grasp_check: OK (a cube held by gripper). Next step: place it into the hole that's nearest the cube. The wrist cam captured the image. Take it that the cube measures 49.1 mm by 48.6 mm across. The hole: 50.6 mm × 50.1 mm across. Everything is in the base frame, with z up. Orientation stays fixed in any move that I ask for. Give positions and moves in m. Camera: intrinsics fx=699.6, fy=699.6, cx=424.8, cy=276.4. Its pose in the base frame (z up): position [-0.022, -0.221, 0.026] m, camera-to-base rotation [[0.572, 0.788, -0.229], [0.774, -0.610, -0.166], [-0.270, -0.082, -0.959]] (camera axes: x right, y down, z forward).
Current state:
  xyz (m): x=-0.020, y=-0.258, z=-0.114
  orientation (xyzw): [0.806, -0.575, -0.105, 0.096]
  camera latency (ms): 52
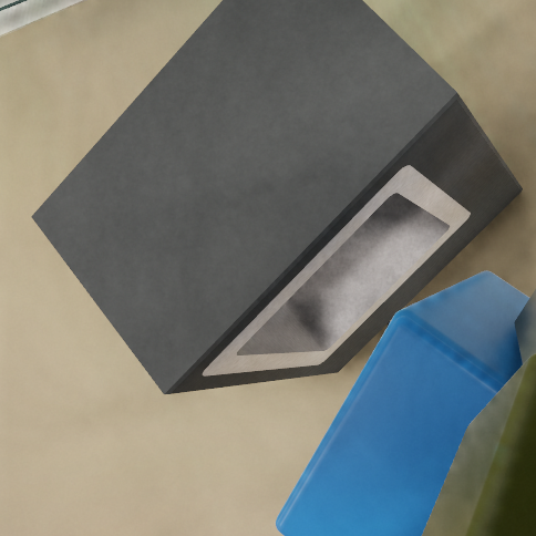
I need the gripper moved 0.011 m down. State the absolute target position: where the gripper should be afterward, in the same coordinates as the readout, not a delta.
x=-0.020, y=-0.258, z=-0.125
